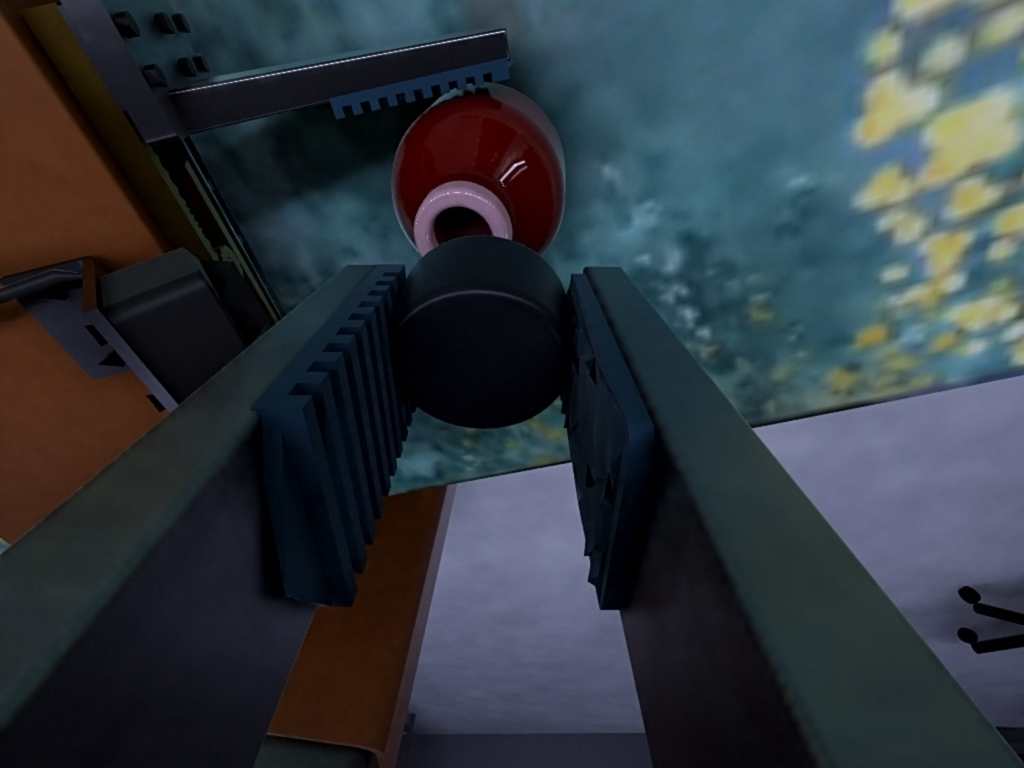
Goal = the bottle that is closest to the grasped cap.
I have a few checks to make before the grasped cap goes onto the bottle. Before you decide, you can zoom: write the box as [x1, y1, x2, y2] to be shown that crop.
[300, 100, 640, 440]
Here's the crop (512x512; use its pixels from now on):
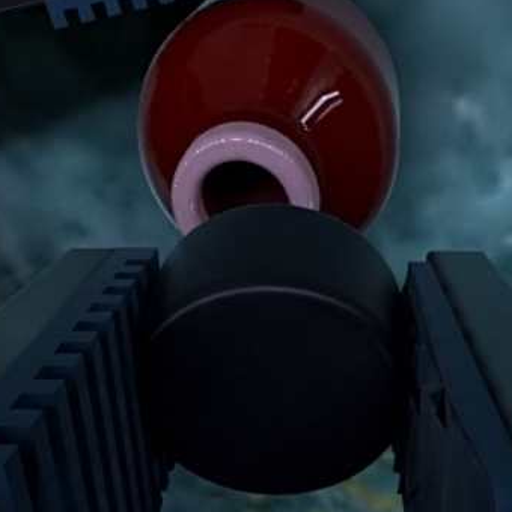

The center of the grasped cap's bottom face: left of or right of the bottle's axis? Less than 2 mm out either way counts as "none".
Right

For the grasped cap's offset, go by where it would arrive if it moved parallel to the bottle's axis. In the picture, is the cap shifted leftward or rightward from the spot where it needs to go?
It's shifted rightward.

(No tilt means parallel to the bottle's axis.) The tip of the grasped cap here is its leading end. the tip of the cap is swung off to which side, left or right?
left

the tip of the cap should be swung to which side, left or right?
right

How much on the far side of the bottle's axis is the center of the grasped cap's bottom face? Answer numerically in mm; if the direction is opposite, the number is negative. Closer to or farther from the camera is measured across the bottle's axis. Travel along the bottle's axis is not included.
-7.4
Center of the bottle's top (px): [242, 211]
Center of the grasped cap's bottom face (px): [278, 320]
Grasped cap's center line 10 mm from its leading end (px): [272, 379]
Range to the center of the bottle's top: 11.0 cm
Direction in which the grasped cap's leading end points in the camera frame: [0.01, -0.67, 0.75]
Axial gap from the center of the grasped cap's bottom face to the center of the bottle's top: 35.7 mm
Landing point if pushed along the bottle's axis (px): [311, 186]
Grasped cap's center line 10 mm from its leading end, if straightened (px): [264, 377]
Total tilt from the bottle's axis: 5 degrees
